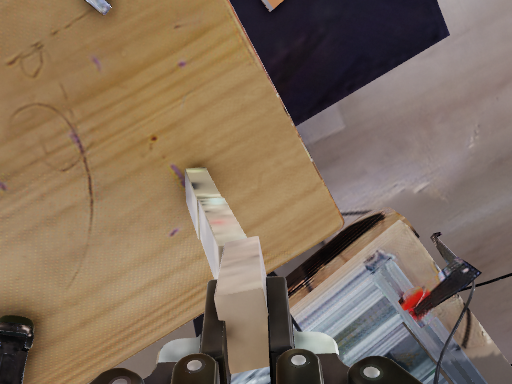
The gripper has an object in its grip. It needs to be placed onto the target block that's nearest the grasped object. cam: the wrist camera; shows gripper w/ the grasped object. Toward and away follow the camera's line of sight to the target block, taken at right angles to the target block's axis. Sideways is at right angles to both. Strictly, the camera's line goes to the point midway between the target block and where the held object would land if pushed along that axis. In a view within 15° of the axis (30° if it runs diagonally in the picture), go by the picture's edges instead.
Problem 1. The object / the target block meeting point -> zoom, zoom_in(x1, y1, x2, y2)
zoom_in(220, 154, 450, 384)
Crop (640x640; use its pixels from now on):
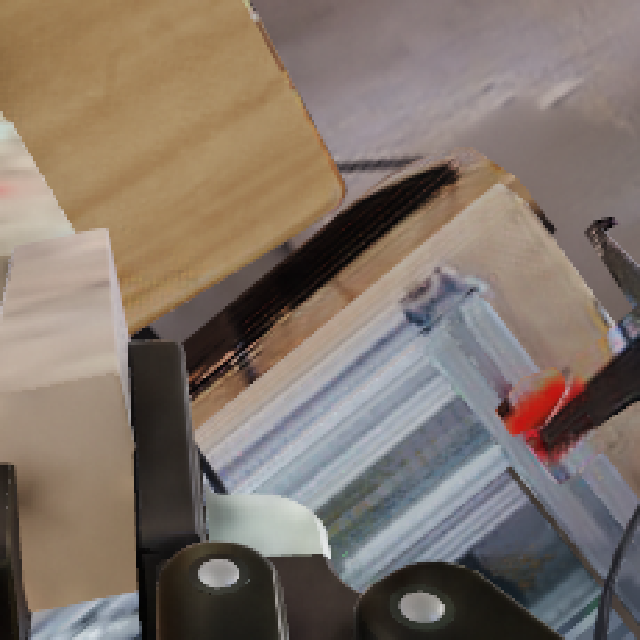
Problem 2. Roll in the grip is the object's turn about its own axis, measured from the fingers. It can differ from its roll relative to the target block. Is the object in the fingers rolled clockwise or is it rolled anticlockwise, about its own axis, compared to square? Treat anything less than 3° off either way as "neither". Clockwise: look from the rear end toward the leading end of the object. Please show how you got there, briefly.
Across its leading end, its midline runs from (28, 321) to (122, 303)
Square in the fingers, that would run from (27, 315) to (123, 310)
So it's rolled about 8° anticlockwise
Final answer: Anticlockwise
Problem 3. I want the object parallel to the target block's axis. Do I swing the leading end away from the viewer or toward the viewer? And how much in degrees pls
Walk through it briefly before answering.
Leading end at (75, 312)
50 mm back along its center line: (76, 413)
If it were straight, that would be at (152, 474)
The difference has a component of 79.5 px toward the viewer
At about 6.96 px/mm, that's 79.5 / 6.96 = 11.4 mm
Its rear end leans asin(11.4 / 50) = 13° that way, so its leading end points away from the viewer
Final answer: Toward, 13°
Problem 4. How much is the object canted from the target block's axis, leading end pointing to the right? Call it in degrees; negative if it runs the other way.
+6
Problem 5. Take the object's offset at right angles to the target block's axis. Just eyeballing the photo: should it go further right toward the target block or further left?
It should go further left.
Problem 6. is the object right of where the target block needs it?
yes
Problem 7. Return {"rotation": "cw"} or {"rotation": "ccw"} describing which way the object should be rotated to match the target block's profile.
{"rotation": "cw"}
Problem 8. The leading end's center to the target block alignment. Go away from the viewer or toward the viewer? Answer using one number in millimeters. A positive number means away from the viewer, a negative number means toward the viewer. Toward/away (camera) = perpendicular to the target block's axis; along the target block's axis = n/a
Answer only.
+4.2
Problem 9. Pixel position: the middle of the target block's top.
(42, 322)
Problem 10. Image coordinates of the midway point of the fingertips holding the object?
(81, 412)
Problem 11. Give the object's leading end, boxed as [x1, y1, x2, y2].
[12, 226, 137, 397]
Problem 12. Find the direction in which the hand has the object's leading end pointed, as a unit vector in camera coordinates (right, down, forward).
[-0.02, -0.12, 0.99]
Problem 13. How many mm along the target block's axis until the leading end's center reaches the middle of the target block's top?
10.3 mm
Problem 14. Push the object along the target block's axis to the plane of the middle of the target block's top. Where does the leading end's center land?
(63, 286)
